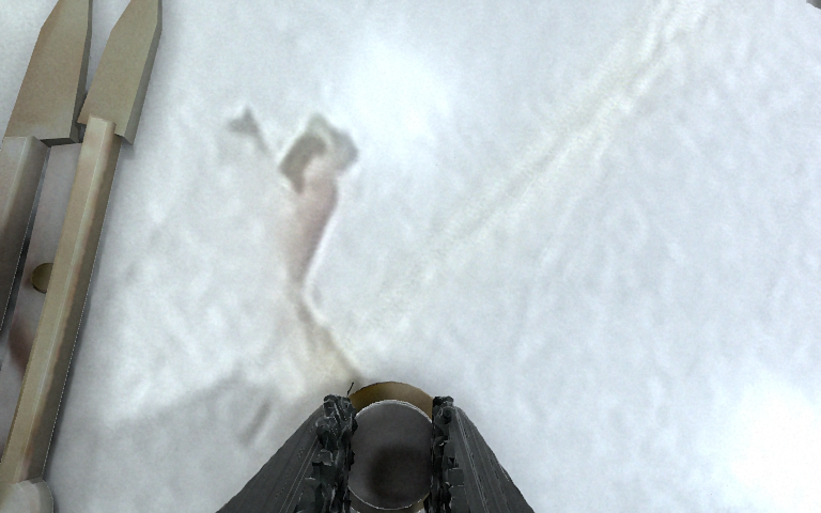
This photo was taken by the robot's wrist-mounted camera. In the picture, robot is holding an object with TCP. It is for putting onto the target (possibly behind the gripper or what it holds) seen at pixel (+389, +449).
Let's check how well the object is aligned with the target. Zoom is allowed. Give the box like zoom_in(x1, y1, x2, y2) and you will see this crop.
zoom_in(280, 283, 510, 513)
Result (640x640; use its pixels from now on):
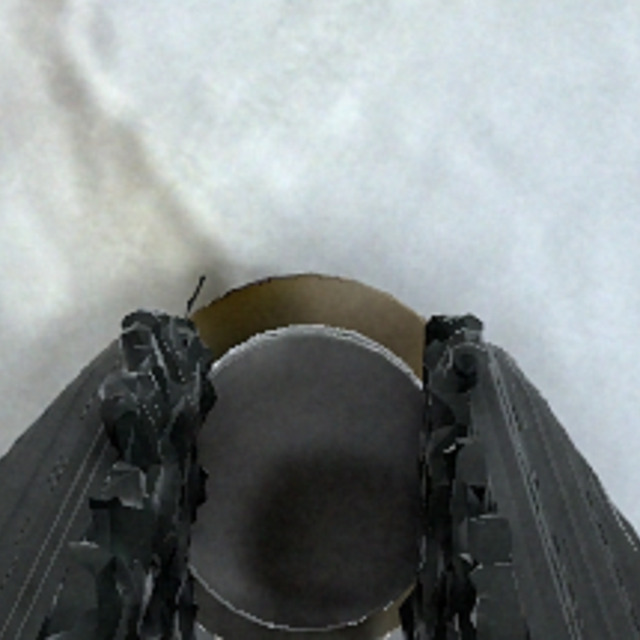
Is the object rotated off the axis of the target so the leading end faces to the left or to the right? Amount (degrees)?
right, 2.0°
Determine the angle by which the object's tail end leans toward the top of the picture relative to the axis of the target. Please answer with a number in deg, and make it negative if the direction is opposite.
-6.5
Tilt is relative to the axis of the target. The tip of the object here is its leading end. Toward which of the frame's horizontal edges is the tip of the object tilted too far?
Toward the top edge
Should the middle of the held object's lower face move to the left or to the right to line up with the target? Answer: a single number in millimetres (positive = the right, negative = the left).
0
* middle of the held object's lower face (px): [309, 466]
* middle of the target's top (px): [305, 462]
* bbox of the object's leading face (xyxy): [170, 325, 448, 611]
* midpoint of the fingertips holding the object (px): [311, 409]
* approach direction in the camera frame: [-0.05, 0.23, 0.97]
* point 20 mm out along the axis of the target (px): [309, 494]
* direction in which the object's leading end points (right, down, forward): [-0.01, 0.12, 0.99]
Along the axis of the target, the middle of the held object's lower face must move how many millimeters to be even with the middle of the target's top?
Can't tell exactly from nearly end-on: about 0 to 10 mm. A side view would help.
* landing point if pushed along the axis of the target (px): [308, 459]
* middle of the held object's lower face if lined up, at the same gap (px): [306, 469]
